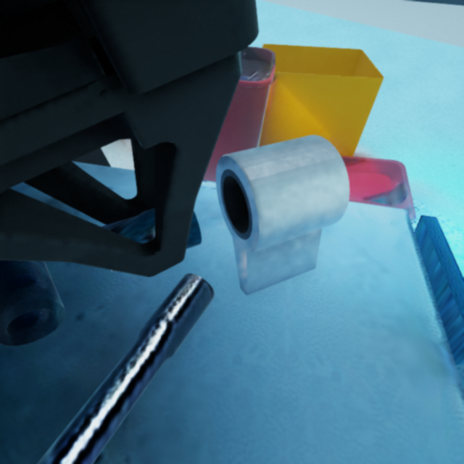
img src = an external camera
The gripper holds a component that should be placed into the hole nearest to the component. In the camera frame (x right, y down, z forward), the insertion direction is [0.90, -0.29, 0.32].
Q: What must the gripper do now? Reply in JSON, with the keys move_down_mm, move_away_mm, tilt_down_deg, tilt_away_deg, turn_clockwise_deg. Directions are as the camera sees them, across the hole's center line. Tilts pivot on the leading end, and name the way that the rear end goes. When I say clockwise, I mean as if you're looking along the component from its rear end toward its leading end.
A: {"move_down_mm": -1.6, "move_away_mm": -1.6, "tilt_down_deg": -2, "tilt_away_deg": -1, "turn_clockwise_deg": 0}
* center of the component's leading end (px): (192, 221)
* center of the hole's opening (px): (235, 205)
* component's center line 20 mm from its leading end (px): (140, 238)
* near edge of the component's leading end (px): (197, 220)
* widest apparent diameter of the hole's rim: 60 px
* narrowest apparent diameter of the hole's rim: 21 px
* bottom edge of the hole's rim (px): (243, 233)
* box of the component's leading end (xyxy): [184, 199, 202, 244]
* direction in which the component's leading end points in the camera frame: [0.90, -0.31, 0.30]
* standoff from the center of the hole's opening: 17.7 mm
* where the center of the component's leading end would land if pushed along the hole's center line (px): (234, 209)
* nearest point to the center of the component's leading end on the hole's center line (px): (192, 217)
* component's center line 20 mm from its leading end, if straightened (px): (140, 237)
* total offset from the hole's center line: 2.3 mm
